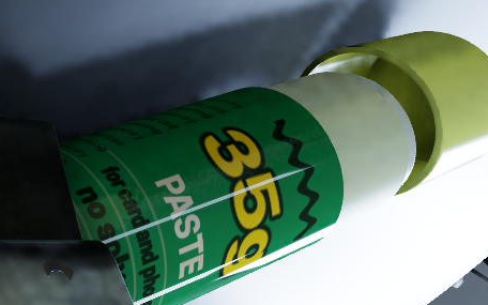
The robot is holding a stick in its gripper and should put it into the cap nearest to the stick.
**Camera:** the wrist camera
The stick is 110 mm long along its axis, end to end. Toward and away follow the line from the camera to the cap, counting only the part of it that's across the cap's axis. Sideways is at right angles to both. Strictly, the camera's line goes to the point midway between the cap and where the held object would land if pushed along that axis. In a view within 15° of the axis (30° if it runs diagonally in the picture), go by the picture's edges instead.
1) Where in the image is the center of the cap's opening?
[360, 122]
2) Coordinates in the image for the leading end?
[353, 135]
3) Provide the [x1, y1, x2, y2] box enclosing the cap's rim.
[296, 53, 434, 190]
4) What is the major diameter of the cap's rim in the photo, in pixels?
148 px
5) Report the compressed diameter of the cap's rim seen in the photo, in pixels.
127 px
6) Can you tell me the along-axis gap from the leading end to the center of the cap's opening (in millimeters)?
4 mm
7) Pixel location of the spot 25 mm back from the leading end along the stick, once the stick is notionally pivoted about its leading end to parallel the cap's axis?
[277, 161]
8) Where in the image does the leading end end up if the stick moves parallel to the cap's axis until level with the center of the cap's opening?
[363, 131]
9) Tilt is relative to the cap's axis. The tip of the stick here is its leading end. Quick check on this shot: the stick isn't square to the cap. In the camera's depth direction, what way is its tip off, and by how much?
Toward the camera, 5.6°
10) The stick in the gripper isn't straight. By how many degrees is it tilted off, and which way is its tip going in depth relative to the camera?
5.6°, tip toward the camera
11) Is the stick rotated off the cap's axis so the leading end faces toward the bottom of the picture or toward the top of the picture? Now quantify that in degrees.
Up, 1.1°
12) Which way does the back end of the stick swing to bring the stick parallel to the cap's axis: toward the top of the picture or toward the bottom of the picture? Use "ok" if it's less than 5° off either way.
ok
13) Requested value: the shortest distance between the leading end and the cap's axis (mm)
2 mm
